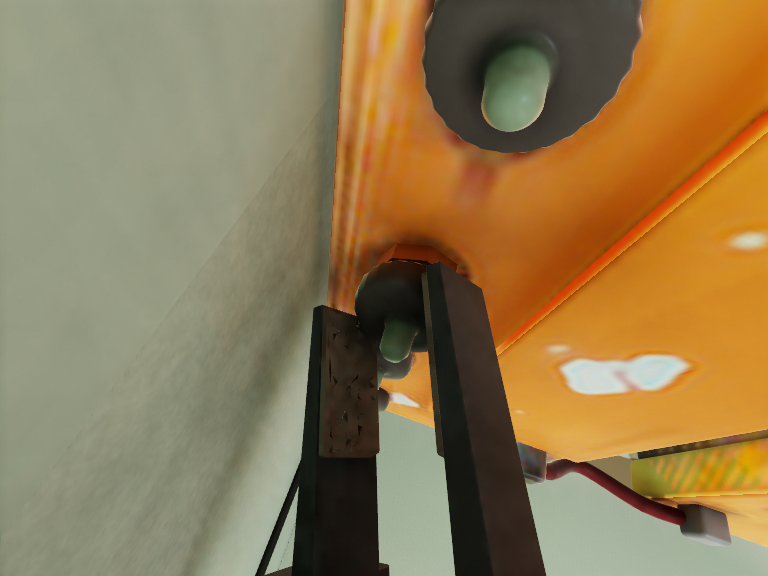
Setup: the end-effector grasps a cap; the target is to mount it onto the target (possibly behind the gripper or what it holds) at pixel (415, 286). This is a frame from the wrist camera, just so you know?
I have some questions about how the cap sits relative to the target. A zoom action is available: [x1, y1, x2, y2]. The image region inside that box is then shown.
[340, 230, 510, 400]
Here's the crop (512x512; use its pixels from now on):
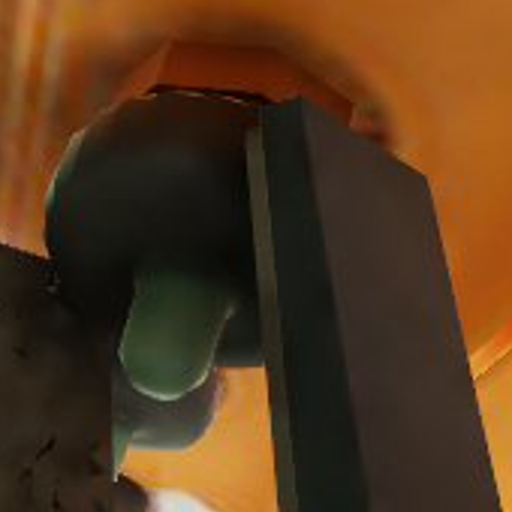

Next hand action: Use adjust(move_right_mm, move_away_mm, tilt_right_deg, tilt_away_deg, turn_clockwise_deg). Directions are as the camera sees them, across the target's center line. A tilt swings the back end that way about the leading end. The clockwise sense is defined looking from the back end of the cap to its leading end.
adjust(0.3, 0.1, 0, 11, 0)
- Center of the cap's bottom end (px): (210, 209)
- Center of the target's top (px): (225, 168)
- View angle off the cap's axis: 47°
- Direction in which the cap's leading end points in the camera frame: [0.27, -0.67, 0.69]
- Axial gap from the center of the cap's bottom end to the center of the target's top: 6.1 mm
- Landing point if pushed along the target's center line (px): (223, 167)
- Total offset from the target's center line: 0.4 mm
